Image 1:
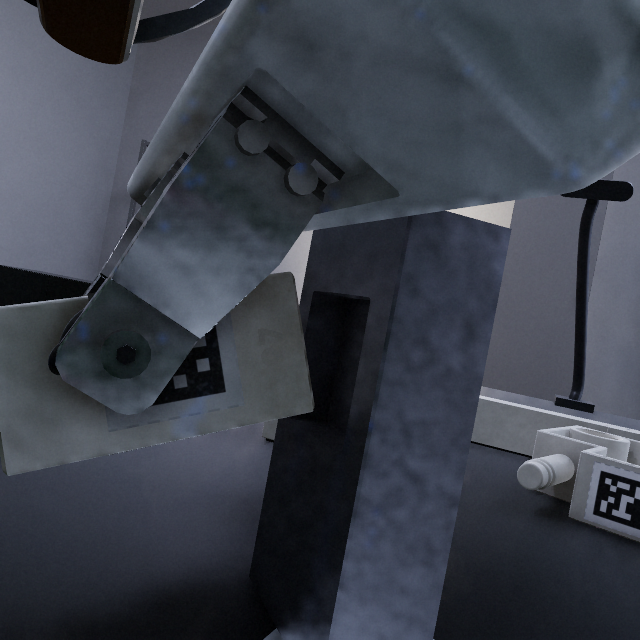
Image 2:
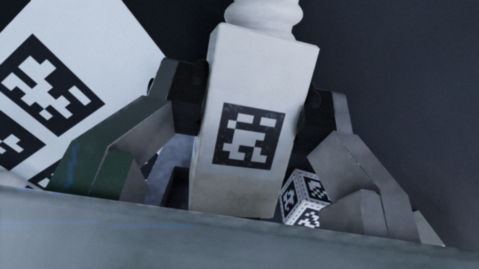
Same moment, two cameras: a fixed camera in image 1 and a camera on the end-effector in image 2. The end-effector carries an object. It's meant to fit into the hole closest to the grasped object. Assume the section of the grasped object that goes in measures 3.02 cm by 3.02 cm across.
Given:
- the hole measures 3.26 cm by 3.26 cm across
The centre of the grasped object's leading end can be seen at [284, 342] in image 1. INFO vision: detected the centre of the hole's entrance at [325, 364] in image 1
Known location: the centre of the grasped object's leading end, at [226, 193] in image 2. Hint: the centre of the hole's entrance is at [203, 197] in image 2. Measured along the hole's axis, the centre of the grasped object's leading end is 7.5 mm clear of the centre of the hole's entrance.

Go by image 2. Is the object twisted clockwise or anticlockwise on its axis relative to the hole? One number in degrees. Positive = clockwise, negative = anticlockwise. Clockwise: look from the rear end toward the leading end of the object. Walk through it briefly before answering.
Across its leading end, its midline runs from [188, 191] to [261, 196]
Matched to the hole, that would run from [189, 188] to [262, 199]
So it's rolled about 9° anticlockwise
=> -9
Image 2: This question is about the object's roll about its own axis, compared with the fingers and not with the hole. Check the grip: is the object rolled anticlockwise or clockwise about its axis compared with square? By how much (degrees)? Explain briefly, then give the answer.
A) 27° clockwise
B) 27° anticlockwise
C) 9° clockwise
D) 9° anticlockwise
Across its leading end, its midline runs from [188, 191] to [261, 196]
Square in the fingers, that would run from [189, 188] to [262, 199]
So it's rolled about 9° anticlockwise
=> D
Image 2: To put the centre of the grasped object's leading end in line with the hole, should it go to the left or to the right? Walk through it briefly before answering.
Leading end at [226, 193], hole at [203, 197]
Gap along the axis ≈ 7.5 mm
Pushed straight in, it lands at [223, 205]
Its miss has a component of 21.3 px to the right
Scale that way ≈ 2.37 px/mm
Offset = 21.3 / 2.37 = 9.0 mm
=> left
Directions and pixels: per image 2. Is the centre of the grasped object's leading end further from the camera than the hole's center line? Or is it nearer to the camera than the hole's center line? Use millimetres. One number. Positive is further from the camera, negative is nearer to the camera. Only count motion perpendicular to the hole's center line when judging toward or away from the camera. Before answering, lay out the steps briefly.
Image 2: leading end at [226, 193], hole at [203, 197]
Image 1: leading end at [284, 342], hole at [325, 364]
Let g be the gap along the axis, d the offset away from image 2's camera, and s the offset to the right in image 2
s ≈ 9.0 mm
In image 2 it looks 2.7 mm out along the axis: 0.65 g + 0.76 d - 0.05 s = 2.7
In image 1 it looks 10.2 mm out along the axis: 0.92 g + 0.06 d + 0.39 s = 10.2
Solving: g = 7.4 mm, d = -2.2 mm
=> -2.2
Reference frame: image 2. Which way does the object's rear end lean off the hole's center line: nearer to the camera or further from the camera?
further
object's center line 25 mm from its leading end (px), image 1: [176, 360]
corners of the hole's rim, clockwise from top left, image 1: [313, 290], [371, 296], [341, 457], [289, 418]
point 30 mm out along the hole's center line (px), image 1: [193, 345]
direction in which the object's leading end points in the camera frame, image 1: [0.92, -0.14, 0.35]
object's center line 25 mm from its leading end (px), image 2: [238, 135]
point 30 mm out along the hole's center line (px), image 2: [213, 141]
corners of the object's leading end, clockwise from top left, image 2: [189, 173], [252, 178], [273, 219], [188, 215]
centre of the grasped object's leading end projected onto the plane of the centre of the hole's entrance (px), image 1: [314, 347]
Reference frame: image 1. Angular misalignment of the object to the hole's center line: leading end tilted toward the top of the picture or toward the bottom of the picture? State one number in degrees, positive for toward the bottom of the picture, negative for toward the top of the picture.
-18
